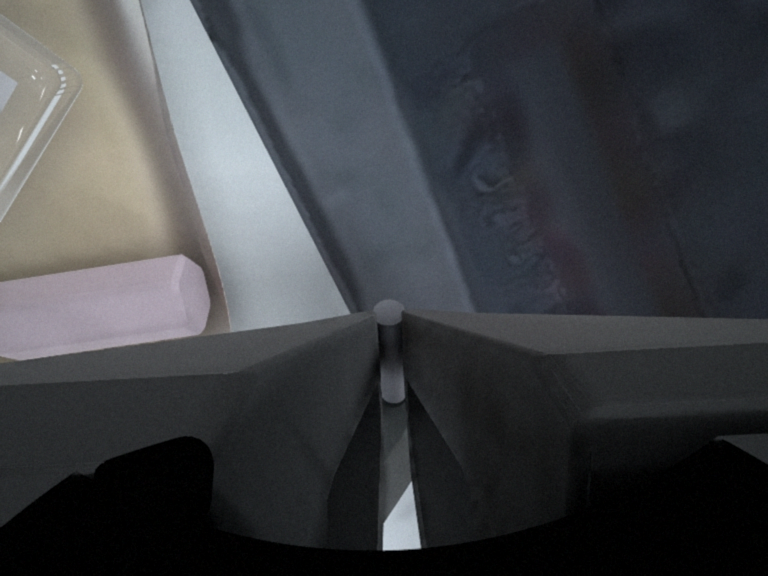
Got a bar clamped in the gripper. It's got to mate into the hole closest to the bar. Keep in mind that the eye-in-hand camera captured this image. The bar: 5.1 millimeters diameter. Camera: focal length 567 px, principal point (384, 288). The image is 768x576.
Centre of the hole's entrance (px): (392, 394)
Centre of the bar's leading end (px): (394, 391)
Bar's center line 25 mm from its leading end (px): (388, 317)
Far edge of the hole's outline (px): (391, 381)
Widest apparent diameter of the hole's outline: 29 px
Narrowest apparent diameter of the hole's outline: 26 px
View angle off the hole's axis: 26 degrees
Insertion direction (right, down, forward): [0.06, 0.60, 0.80]
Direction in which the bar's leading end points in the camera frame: [0.05, 0.61, 0.79]

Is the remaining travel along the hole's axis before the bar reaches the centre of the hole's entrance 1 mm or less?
No
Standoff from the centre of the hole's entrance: 4.8 mm
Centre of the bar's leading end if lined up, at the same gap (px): (391, 383)
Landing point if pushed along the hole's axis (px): (395, 402)
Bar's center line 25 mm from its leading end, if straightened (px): (387, 319)

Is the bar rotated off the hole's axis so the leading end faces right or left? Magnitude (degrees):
Left, 1 degree

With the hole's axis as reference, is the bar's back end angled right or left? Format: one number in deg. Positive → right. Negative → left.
1

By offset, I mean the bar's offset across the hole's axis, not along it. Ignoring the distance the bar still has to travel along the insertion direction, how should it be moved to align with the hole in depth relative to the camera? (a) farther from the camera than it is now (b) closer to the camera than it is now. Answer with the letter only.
a

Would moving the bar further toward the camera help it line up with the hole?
No

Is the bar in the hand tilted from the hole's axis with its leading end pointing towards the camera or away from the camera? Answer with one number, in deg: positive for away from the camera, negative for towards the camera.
-1

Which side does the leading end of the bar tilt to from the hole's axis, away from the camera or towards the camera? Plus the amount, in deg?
Towards, 1 degree
